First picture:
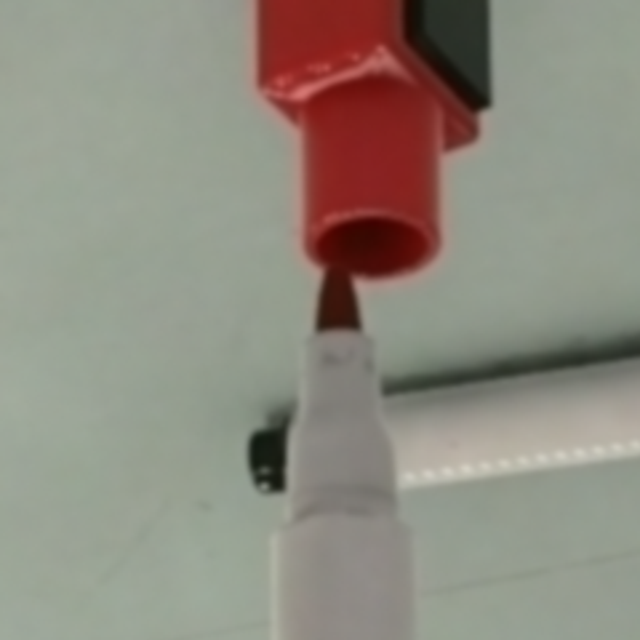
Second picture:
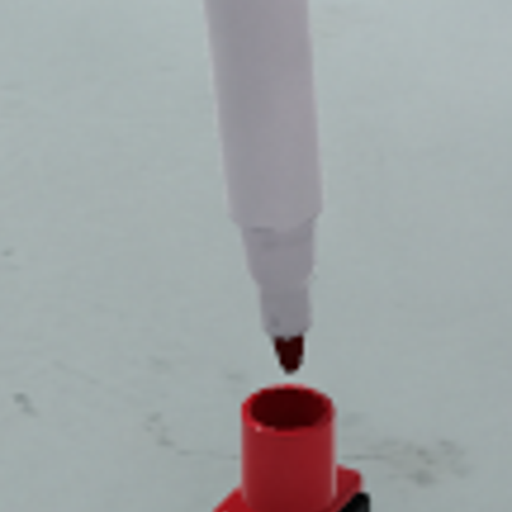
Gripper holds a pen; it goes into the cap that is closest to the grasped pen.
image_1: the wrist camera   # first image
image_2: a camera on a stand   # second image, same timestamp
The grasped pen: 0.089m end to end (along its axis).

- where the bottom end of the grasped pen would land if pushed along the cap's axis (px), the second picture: (291, 392)
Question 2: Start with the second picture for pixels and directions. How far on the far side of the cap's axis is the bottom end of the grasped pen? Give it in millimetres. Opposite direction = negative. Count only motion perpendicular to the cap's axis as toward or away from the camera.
+3
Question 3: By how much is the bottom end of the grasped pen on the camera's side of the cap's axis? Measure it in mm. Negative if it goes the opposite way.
-3
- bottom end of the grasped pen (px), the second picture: (291, 369)
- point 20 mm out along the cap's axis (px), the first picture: (376, 526)
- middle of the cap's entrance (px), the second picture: (287, 408)
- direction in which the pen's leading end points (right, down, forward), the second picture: [0.04, 0.80, 0.60]
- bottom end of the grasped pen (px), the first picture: (336, 269)
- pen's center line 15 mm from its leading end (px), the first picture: (342, 489)
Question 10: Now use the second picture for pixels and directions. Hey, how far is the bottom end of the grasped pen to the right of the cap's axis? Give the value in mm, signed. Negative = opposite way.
0
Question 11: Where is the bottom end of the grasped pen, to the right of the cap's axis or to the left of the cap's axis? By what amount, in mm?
0 mm
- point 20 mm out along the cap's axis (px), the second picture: (285, 224)
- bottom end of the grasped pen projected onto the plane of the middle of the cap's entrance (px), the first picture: (336, 232)
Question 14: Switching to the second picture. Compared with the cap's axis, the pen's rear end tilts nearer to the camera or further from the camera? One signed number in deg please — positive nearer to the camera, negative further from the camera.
+3
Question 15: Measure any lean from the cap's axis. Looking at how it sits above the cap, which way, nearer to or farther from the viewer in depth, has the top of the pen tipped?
Toward the viewer
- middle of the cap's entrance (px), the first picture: (372, 246)
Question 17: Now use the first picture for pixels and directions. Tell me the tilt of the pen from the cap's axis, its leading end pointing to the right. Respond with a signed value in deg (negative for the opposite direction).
-1
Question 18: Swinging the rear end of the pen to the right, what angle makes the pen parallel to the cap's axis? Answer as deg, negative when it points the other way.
-1
